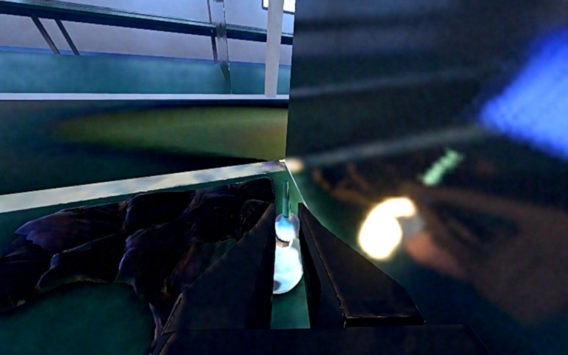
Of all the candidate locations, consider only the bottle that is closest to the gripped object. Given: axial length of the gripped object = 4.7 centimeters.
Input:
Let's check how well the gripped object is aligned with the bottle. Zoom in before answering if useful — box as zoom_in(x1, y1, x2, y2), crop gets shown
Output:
zoom_in(240, 160, 340, 260)
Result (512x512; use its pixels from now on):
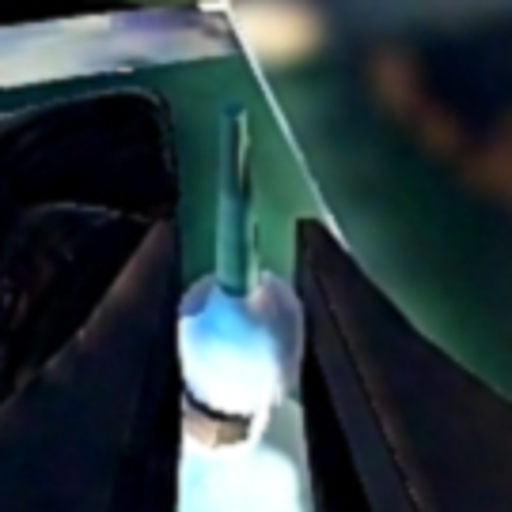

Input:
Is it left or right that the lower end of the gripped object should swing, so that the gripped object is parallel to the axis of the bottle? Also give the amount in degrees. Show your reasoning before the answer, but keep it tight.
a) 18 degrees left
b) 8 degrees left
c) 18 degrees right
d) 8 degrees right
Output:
Lower end at (241, 358)
30 mm back along its center line: (236, 217)
If it were straight, that would be at (278, 214)
The difference has a component of 40.0 px left
At about 9.31 px/mm, that's 40.0 / 9.31 = 4.3 mm
Its back end leans asin(4.3 / 30) = 8° that way, so its lower end points right
Answer: b

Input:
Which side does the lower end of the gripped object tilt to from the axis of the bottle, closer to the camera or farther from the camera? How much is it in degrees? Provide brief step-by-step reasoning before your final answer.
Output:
If it were straight, the gripped object would be seen about 31° from end-on
It's seen about 29° from end-on
Its back end leans 31 - 29 = 2° closer to the camera, so its lower end points farther from the camera
Answer: Farther, 2 degrees
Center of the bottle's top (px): (223, 378)
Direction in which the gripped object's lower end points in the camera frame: [0.03, 0.72, 0.69]
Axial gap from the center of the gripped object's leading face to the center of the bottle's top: 5.6 mm
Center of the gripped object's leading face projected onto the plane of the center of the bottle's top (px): (236, 379)
